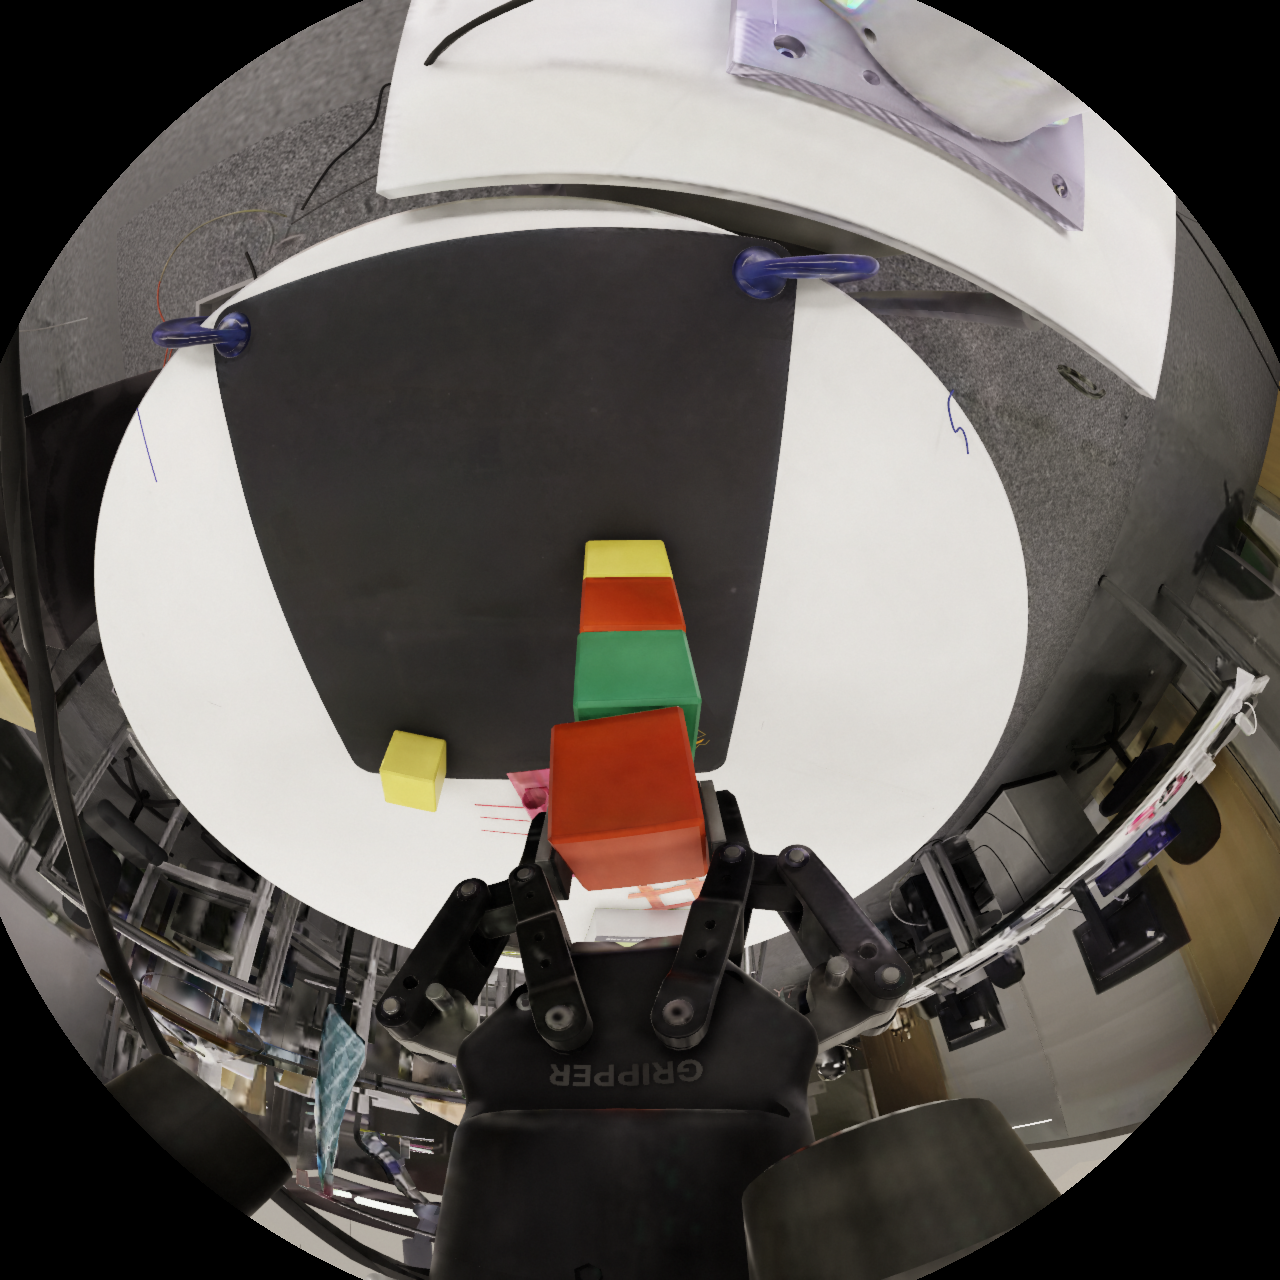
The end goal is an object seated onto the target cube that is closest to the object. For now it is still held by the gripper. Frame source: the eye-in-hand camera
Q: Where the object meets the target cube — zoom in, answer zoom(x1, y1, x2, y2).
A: zoom(430, 620, 720, 910)
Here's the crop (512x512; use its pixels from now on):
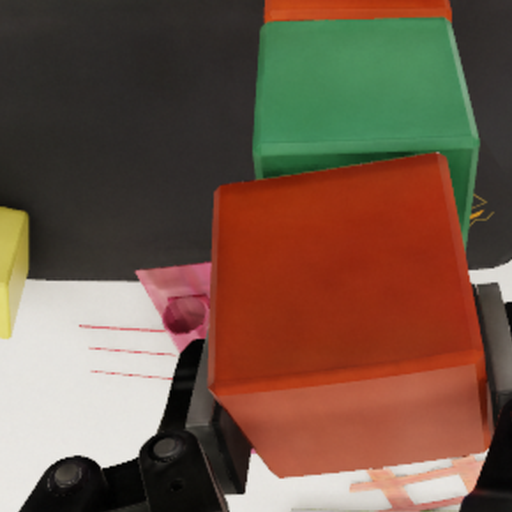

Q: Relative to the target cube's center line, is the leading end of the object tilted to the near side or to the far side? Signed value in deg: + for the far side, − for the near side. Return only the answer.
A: -5

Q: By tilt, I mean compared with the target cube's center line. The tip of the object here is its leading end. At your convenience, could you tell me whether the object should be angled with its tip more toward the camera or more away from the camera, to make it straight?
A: Away

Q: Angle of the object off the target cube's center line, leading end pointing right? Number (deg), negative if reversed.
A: 0

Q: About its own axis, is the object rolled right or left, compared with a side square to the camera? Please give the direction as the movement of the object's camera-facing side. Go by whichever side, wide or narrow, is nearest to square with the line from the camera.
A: left

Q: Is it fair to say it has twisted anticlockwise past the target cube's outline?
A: Yes

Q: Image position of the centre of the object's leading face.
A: (346, 231)

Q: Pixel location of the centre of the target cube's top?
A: (367, 223)

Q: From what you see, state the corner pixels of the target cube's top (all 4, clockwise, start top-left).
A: (255, 153), (479, 144), (460, 280), (271, 289)

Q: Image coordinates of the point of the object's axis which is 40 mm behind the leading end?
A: (359, 387)

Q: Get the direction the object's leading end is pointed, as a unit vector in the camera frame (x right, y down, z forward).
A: [-0.08, -0.65, 0.75]

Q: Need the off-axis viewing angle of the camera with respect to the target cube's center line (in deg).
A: 49°

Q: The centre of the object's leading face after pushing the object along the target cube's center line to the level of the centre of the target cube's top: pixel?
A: (346, 223)

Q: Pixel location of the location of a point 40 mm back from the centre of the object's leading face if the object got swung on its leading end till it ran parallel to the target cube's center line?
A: (356, 379)
